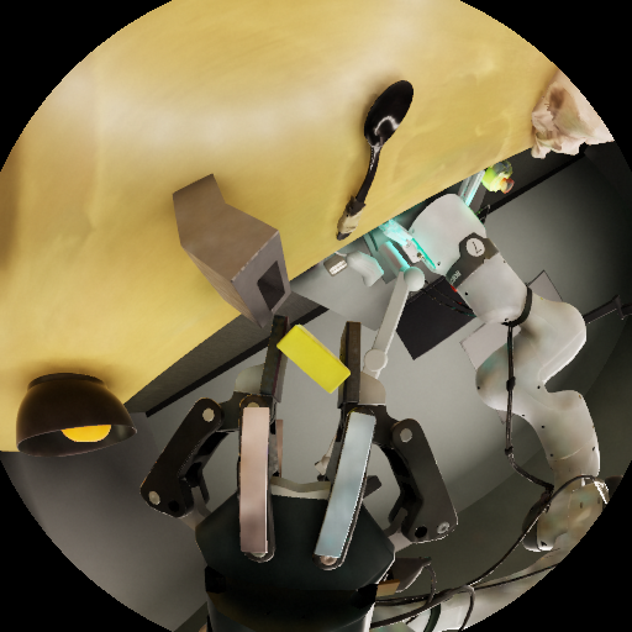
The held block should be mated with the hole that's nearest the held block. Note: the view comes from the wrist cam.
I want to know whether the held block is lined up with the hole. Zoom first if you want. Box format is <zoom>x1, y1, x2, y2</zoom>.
<zoom>160, 210, 360, 410</zoom>
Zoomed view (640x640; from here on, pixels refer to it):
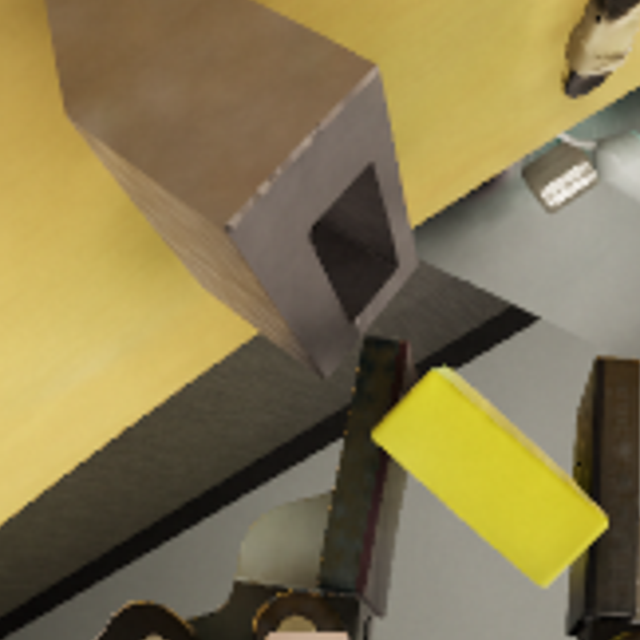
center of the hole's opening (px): (360, 251)
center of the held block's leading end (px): (413, 393)
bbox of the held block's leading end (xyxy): [363, 358, 450, 431]
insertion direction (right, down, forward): [-0.82, -0.54, 0.19]
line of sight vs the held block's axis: 85 deg
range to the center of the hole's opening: 11.8 cm
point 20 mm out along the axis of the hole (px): (465, 321)
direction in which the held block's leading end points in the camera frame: [-0.73, -0.68, 0.05]
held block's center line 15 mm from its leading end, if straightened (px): (502, 455)
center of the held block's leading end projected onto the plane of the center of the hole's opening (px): (299, 312)
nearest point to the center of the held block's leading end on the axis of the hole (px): (471, 325)
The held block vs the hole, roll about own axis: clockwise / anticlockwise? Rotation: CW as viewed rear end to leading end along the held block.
anticlockwise
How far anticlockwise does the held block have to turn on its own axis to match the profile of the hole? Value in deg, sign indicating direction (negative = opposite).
-14
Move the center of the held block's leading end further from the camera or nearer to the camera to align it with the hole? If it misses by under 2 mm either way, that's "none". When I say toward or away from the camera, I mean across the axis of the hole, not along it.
further
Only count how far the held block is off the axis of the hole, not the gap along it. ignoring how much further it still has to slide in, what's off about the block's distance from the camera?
it's too close
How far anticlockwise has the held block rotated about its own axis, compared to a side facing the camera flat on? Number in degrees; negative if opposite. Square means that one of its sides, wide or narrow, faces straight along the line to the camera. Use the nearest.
+5
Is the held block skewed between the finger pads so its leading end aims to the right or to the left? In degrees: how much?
left, 53 deg
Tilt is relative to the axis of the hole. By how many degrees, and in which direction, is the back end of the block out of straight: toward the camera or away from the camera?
8°, away from the camera
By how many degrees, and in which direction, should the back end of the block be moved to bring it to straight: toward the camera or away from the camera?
8°, toward the camera
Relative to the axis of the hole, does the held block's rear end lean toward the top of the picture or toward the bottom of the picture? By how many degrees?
down, 9 deg
